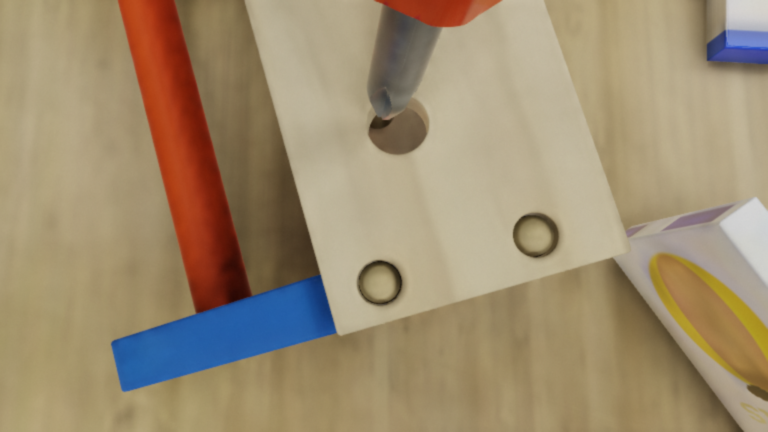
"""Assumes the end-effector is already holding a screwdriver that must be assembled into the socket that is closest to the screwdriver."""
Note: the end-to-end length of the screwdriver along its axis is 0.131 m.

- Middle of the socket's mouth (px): [397, 123]
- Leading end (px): [384, 111]
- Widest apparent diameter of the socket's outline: 62 px
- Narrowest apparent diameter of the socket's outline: 60 px
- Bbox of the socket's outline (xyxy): [366, 93, 428, 154]
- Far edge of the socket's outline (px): [396, 93]
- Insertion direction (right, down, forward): [0.03, 0.12, 0.99]
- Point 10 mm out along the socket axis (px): [397, 110]
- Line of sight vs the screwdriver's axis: 25°
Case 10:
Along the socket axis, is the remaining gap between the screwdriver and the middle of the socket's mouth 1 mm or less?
No
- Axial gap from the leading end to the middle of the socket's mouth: 7.7 mm
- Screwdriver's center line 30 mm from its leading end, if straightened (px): [380, 56]
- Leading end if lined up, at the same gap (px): [397, 113]
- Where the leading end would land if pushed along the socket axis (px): [385, 121]
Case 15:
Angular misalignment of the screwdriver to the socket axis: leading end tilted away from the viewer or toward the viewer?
Toward
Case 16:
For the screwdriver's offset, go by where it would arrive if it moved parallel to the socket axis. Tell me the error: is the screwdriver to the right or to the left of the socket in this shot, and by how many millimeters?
To the left, 2.8 millimeters
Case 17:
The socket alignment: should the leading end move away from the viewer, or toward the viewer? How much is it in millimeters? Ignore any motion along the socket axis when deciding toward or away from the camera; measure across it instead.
Toward, 0.6 mm
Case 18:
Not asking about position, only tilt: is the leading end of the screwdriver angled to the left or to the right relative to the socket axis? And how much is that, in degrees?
Left, 9°
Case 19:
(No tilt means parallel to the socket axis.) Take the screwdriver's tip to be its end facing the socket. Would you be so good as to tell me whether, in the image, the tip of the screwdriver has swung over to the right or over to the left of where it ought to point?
It has swung 9° over to the left.
